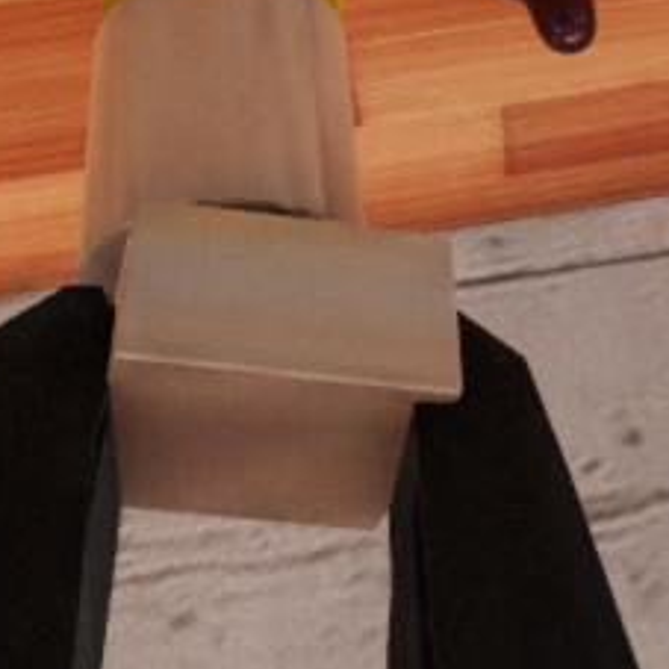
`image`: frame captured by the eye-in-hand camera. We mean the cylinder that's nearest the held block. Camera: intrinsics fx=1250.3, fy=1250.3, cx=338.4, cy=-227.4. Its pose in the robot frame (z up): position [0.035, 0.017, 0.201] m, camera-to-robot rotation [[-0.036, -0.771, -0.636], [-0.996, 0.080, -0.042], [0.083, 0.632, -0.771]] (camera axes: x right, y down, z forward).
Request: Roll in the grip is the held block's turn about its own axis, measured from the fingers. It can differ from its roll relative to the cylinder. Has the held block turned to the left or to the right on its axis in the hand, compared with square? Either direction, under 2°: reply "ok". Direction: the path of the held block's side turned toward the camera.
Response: Right
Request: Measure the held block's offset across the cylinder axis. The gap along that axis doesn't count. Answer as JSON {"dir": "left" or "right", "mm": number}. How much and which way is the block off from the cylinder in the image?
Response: {"dir": "right", "mm": 4.2}
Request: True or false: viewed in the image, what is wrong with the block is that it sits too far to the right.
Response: True
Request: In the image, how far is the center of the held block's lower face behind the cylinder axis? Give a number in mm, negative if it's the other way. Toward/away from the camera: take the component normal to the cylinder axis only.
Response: -1.6
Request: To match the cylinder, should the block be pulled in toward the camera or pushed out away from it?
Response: Pushed out
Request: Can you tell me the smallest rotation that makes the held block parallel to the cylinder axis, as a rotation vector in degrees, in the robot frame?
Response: [5, -1, 0]
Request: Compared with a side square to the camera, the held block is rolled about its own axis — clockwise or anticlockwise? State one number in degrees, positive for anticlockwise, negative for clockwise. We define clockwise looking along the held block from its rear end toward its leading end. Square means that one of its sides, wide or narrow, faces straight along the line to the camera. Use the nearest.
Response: -9.1
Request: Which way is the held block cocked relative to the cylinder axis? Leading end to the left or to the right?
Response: Right
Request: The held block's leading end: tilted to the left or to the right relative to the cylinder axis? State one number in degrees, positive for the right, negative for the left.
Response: 5.0
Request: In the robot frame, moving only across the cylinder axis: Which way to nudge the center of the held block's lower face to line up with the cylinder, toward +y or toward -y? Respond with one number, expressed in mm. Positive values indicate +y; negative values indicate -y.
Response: 4.3
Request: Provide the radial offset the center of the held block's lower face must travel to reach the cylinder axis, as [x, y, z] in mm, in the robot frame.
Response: [-1.3, 4.3, 0.0]
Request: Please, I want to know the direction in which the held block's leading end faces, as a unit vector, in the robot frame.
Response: [-0.01, -0.09, -1.00]
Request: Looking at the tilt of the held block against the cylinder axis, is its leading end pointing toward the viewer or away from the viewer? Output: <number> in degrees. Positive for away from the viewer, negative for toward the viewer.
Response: 0.3
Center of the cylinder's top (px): [224, 284]
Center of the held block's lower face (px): [267, 296]
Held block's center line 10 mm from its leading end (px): [262, 400]
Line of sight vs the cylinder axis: 61.3°
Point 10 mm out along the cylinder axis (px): [226, 385]
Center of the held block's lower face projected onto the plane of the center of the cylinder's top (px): [266, 273]
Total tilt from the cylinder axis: 5.0°
